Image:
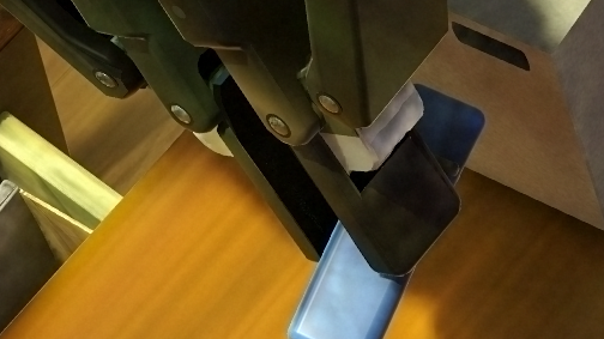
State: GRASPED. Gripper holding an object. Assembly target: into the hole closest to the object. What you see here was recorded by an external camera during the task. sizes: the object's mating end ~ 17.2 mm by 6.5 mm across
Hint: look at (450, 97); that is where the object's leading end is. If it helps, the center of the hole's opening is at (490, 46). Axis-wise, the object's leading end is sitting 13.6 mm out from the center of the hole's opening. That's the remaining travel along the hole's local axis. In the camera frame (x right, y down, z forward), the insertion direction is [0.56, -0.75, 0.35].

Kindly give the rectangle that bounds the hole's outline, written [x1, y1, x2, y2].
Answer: [448, 19, 532, 73]
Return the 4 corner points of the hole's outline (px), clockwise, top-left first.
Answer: (448, 19), (525, 52), (532, 73), (456, 40)
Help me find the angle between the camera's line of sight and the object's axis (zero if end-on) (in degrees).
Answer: 74 degrees
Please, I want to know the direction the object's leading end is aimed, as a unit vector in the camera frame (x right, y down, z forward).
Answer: [0.44, -0.86, 0.26]
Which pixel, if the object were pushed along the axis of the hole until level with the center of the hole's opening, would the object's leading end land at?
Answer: (488, 45)
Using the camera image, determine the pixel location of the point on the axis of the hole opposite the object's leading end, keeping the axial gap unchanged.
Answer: (452, 98)
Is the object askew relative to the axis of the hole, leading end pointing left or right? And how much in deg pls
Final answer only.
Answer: Left, 9 degrees
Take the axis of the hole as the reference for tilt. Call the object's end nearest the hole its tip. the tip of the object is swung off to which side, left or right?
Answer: left
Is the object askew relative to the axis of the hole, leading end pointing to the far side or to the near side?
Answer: Near side
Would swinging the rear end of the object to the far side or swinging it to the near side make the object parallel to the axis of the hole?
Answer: Near side
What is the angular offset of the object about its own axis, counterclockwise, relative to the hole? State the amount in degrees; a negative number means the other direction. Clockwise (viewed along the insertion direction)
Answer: -15
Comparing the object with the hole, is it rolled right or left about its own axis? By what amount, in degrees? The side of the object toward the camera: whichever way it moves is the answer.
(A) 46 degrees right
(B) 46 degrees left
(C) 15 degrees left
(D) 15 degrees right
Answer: D
